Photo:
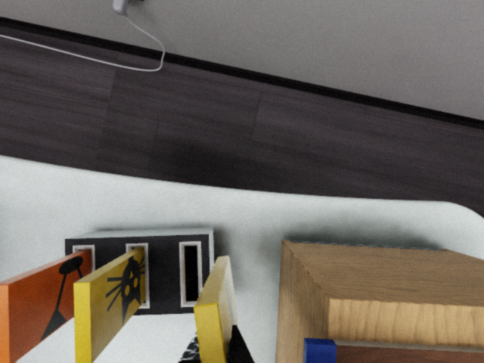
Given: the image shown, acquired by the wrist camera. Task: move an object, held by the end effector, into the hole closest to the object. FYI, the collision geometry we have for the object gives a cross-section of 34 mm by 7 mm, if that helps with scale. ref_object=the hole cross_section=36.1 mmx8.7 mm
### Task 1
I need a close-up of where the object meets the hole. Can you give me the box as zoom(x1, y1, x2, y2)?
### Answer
zoom(110, 143, 330, 363)
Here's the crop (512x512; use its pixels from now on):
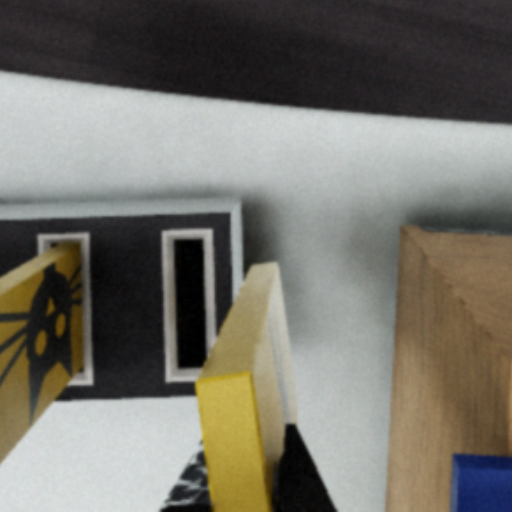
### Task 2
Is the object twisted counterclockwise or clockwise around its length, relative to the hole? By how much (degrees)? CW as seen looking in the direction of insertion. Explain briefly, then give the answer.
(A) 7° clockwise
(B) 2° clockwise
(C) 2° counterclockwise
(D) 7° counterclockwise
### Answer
Across its leading end, its midline runs from [260, 333] to [287, 329]
Matched to the hole, that would run from [260, 331] to [287, 330]
So it's rolled about 7° counterclockwise
Answer: D
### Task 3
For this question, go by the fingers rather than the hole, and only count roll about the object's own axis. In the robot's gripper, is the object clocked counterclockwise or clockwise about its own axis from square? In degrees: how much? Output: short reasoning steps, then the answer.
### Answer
Across its leading end, its midline runs from [260, 333] to [287, 329]
Square in the fingers, that would run from [260, 331] to [287, 330]
So it's rolled about 7° counterclockwise
Answer: 7° counterclockwise
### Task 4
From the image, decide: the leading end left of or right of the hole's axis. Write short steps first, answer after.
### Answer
Leading end at [273, 331], hole at [189, 305]
Gap along the axis ≈ 16.0 mm
Pushed straight in, it lands at [276, 312]
Its miss has a component of 84.6 px right
Scale that way ≈ 3.64 px/mm
Offset = 84.6 / 3.64 = 23.2 mm
Answer: Right
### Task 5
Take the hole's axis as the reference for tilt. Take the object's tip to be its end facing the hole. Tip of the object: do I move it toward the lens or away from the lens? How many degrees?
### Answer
Toward the lens, 5°
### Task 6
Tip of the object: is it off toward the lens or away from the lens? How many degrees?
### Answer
Away from the lens, 5°
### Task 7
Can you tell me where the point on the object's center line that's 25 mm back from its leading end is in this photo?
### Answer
[269, 360]
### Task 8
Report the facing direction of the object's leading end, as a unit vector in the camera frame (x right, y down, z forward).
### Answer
[-0.01, 0.10, 0.99]
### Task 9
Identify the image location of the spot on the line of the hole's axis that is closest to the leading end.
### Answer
[178, 324]
